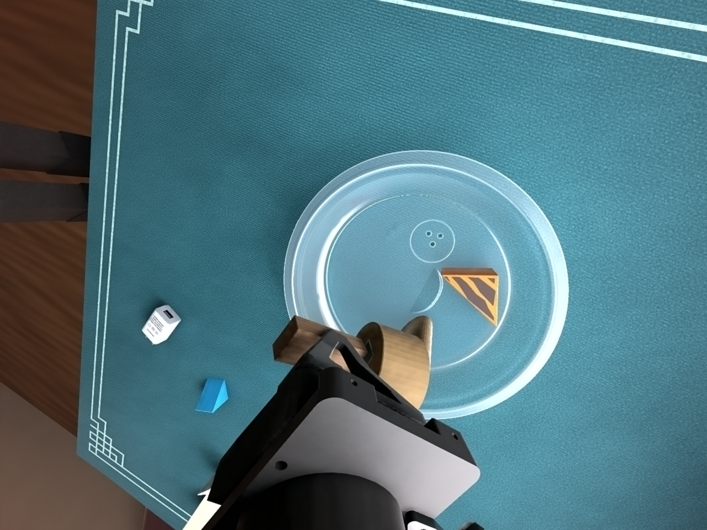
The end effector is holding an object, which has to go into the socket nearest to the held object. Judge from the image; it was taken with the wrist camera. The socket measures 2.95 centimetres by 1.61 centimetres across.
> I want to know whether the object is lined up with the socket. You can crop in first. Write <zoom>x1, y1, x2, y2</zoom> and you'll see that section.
<zoom>250, 260, 410, 420</zoom>
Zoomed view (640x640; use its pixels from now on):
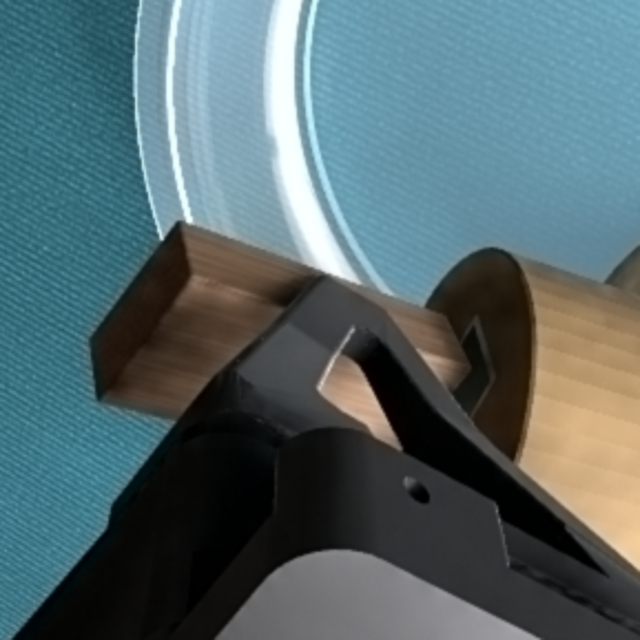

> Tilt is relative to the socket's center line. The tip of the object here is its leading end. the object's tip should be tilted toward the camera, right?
yes

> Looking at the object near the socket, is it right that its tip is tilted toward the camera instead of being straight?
No

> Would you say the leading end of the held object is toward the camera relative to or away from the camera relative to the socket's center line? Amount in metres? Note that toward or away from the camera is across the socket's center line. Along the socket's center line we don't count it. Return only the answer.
away, 0.0002 m
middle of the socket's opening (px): (446, 411)
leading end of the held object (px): (415, 393)
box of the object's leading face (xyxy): [361, 314, 474, 474]
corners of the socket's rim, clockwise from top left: (473, 322), (490, 381), (418, 502), (406, 438)
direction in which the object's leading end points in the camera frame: [0.73, 0.40, 0.54]
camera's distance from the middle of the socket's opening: 22.1 cm
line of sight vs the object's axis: 50 deg
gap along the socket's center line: 0.0068 m
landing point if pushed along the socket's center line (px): (448, 402)
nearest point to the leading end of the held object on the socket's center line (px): (413, 402)
